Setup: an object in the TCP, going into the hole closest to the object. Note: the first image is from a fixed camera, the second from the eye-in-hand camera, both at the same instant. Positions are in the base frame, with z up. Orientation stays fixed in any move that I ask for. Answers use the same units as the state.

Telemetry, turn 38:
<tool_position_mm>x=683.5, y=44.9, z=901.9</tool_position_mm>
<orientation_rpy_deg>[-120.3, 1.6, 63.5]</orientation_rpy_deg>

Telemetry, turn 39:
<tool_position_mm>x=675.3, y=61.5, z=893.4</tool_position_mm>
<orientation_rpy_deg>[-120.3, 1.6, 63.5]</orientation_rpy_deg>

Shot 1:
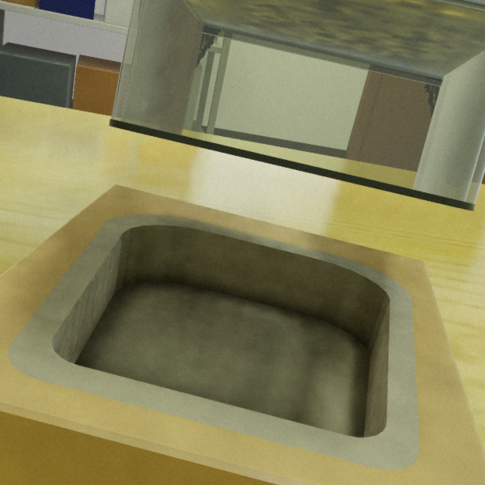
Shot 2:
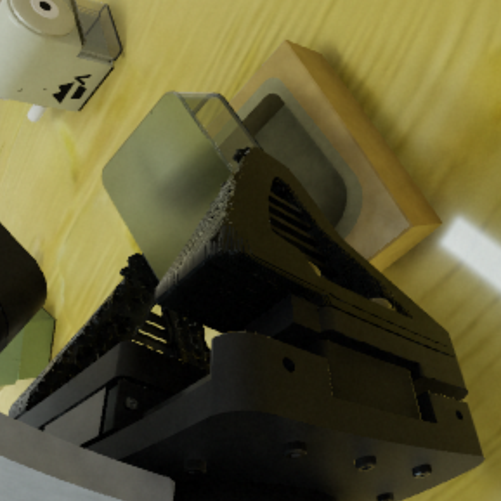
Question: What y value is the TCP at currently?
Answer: 61.5

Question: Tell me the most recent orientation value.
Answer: [-120.3, 1.6, 63.5]

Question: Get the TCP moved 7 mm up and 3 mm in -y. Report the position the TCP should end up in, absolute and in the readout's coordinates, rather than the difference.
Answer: x=675.3, y=58.5, z=900.4

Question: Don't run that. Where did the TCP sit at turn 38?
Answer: x=683.5, y=44.9, z=901.9
